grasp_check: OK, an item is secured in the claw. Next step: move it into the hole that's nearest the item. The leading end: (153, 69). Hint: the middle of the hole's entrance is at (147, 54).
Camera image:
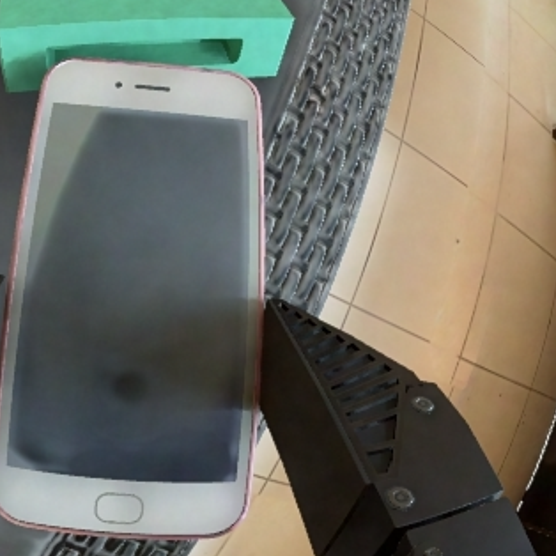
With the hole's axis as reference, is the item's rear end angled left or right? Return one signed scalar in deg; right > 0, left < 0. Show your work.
Leading end at (153, 69)
50 mm back along its center line: (142, 219)
If it were straight, that would be at (188, 195)
The difference has a component of 53.0 px left
At about 3.73 px/mm, that's 53.0 / 3.73 = 14.2 mm
Its rear end leans asin(14.2 / 50) = 16° that way, so its leading end points right
=> -16
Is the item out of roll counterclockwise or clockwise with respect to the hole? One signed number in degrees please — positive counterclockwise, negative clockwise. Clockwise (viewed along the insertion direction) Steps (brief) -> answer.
Across its leading end, its midline runs from (65, 62) to (240, 79)
Matched to the hole, that would run from (65, 61) to (239, 79)
So it's rolled about 1° counterclockwise
=> 1
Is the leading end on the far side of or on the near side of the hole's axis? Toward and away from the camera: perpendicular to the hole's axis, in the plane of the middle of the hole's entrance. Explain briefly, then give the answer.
Leading end at (153, 69), hole at (147, 54)
Gap along the axis ≈ 11.2 mm
Pushed straight in, it lands at (147, 49)
Its miss has a component of 5.0 px to the near side
Scale that way ≈ 2.23 px/mm
Offset = 5.0 / 2.23 = 2.2 mm
=> Near side
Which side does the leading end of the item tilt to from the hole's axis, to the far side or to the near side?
Near side
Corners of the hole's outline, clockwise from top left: (44, 47), (244, 38), (238, 64), (47, 74)
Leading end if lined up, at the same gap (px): (153, 75)
